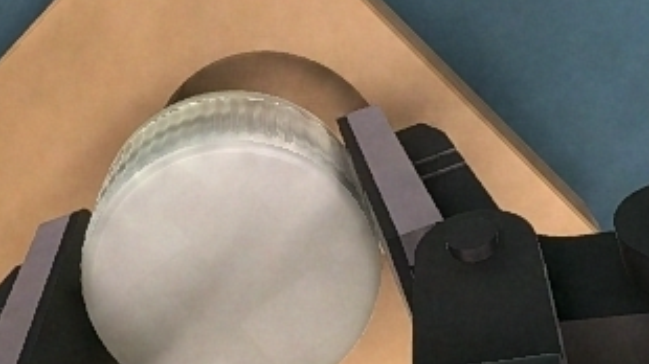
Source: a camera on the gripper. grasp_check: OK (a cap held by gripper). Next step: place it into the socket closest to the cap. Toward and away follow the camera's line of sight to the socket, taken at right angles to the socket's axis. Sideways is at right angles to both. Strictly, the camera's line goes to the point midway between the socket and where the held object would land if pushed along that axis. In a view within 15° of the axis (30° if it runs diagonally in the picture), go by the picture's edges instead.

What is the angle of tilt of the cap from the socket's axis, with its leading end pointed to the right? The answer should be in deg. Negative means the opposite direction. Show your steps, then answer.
Leading end at (234, 216)
10 mm back along its center line: (233, 248)
If it were straight, that would be at (221, 246)
The difference has a component of 12.0 px to the right
At about 6.98 px/mm, that's 12.0 / 6.98 = 1.7 mm
Its back end leans asin(1.7 / 10) = 10° that way, so its leading end points to the left
Answer: -10

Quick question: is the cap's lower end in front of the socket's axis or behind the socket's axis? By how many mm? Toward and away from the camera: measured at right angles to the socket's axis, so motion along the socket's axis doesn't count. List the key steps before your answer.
Leading end at (234, 216), socket at (268, 169)
Gap along the axis ≈ 19.9 mm
Pushed straight in, it lands at (254, 168)
Its miss has a component of 5.0 px away from the viewer
Scale that way ≈ 5.19 px/mm
Offset = 5.0 / 5.19 = 1.0 mm
Answer: 1.0 mm behind
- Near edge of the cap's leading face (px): (280, 97)
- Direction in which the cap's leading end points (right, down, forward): [-0.05, -0.20, 0.98]
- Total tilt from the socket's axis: 10°
